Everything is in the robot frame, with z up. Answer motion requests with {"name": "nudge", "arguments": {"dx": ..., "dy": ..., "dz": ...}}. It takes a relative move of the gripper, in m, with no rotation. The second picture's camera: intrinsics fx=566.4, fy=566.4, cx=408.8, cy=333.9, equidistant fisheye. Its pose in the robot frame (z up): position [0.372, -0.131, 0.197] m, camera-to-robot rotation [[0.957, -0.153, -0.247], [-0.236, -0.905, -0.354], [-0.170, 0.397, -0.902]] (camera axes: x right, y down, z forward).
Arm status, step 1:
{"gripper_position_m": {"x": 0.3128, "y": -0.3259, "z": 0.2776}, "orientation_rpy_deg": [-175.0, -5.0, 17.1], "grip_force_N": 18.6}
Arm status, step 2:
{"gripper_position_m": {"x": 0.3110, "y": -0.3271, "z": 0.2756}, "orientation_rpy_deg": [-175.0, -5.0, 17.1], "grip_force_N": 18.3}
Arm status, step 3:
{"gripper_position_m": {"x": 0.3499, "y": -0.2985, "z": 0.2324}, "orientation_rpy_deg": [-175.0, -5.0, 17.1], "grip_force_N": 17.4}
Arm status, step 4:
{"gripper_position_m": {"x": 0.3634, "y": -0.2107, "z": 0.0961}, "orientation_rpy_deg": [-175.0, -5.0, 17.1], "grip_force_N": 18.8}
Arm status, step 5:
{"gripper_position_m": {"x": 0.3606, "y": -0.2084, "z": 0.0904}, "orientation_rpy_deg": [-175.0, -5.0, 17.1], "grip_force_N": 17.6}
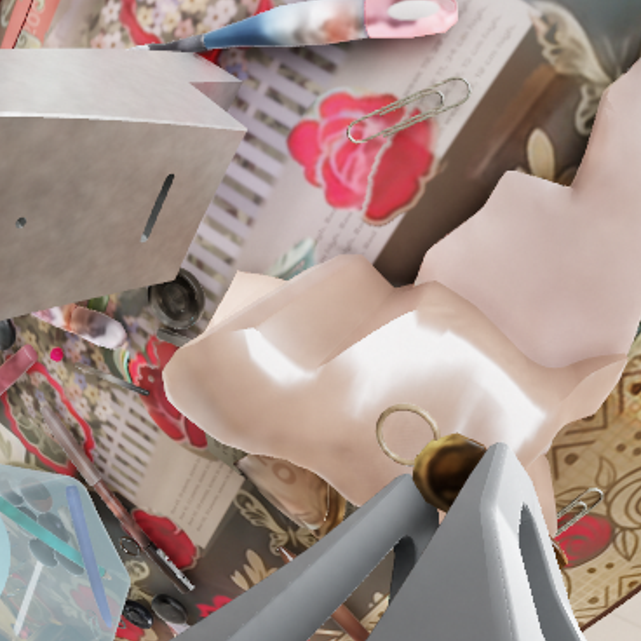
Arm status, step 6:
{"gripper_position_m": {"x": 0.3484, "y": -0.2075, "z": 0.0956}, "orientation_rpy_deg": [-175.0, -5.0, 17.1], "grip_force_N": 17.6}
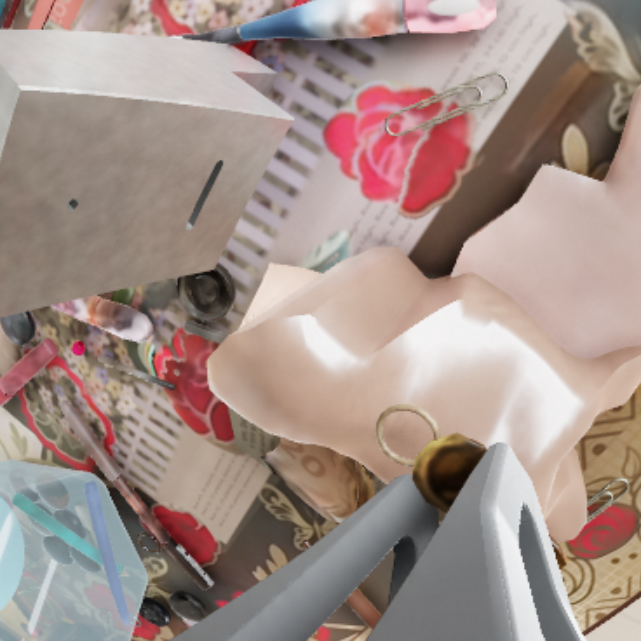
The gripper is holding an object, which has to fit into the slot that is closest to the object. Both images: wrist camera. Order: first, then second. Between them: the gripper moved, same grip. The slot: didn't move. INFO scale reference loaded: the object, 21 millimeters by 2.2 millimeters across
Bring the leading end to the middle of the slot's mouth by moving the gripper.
{"name": "nudge", "arguments": {"dx": -0.0404, "dy": 0.0551, "dz": -0.0249}}
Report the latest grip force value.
17.6 N
